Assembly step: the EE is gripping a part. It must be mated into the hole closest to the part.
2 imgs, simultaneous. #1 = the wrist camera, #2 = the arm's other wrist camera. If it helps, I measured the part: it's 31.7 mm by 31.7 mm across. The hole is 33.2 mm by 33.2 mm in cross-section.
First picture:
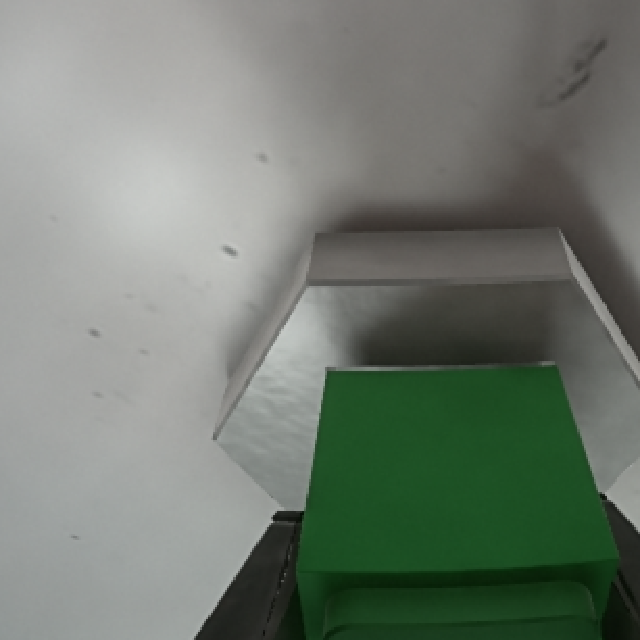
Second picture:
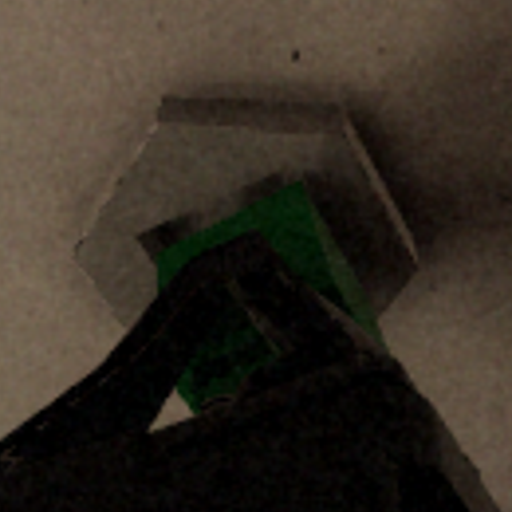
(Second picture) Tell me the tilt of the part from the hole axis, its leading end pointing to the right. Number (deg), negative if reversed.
-7

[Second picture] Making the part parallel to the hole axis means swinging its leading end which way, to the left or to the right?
Right

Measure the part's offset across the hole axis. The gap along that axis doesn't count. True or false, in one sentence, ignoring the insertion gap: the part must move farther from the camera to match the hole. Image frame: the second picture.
True, it must move farther from the camera.

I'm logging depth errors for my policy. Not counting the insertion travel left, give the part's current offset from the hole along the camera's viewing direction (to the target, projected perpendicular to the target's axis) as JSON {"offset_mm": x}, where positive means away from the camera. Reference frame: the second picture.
{"offset_mm": -2.3}

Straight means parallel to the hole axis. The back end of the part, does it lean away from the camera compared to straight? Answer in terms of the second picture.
No

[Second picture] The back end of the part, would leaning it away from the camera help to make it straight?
Yes

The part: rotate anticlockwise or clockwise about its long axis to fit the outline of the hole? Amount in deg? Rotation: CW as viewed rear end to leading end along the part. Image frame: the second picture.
0°
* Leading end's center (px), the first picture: (442, 458)
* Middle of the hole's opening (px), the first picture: (441, 445)
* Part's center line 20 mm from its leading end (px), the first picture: (449, 553)
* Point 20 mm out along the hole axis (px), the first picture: (445, 543)
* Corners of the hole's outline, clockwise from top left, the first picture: (325, 366), (554, 360), (539, 506), (342, 511)
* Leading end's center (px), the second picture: (264, 277)
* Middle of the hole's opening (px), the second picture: (244, 265)
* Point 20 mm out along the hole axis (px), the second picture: (242, 323)
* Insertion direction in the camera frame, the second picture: [-0.07, -0.35, 0.93]
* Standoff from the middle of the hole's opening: 7.4 mm
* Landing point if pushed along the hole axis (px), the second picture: (264, 257)
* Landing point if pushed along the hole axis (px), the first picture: (441, 424)
